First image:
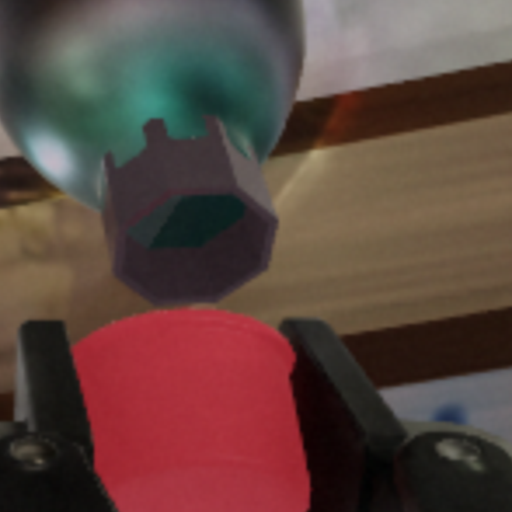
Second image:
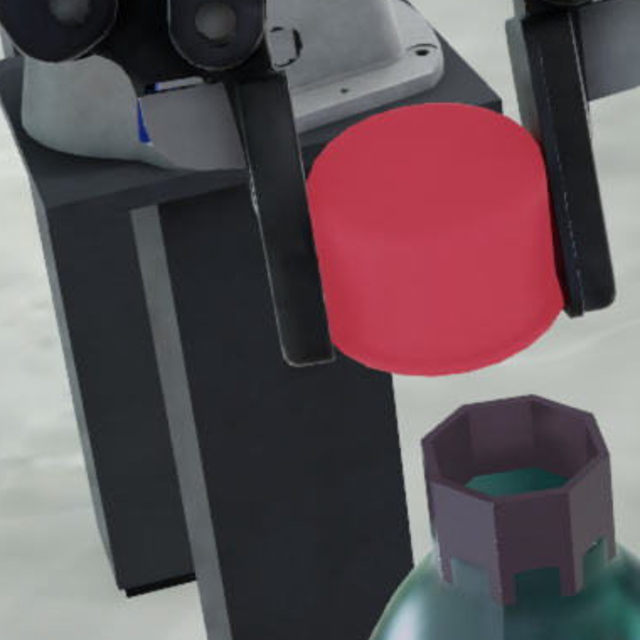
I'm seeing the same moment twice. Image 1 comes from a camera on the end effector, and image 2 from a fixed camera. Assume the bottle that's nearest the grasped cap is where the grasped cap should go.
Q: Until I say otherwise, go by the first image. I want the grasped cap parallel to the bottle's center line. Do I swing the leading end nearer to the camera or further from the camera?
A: Further
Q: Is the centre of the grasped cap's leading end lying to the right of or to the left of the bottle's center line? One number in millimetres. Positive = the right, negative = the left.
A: -7.4
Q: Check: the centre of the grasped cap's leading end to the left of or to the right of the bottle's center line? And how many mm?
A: Left, 7.4 mm
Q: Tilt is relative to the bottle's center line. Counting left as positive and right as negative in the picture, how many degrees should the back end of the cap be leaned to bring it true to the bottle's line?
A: -5°
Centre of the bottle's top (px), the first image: [193, 249]
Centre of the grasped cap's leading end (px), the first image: [173, 376]
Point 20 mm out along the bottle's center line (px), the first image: [221, 344]
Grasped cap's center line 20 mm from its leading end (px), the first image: [190, 509]
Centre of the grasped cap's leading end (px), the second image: [440, 293]
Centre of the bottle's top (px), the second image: [512, 446]
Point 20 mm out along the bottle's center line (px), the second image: [502, 322]
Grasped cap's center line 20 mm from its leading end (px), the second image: [423, 173]
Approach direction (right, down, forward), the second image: [0.16, 0.86, 0.48]
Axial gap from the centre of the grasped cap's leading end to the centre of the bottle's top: 25.6 mm
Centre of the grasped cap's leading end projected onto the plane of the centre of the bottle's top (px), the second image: [456, 453]
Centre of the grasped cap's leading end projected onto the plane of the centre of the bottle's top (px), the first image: [143, 251]
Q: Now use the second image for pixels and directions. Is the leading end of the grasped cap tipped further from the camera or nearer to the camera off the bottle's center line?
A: Further
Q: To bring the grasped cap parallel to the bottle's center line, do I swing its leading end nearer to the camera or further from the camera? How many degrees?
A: Nearer, 10 degrees
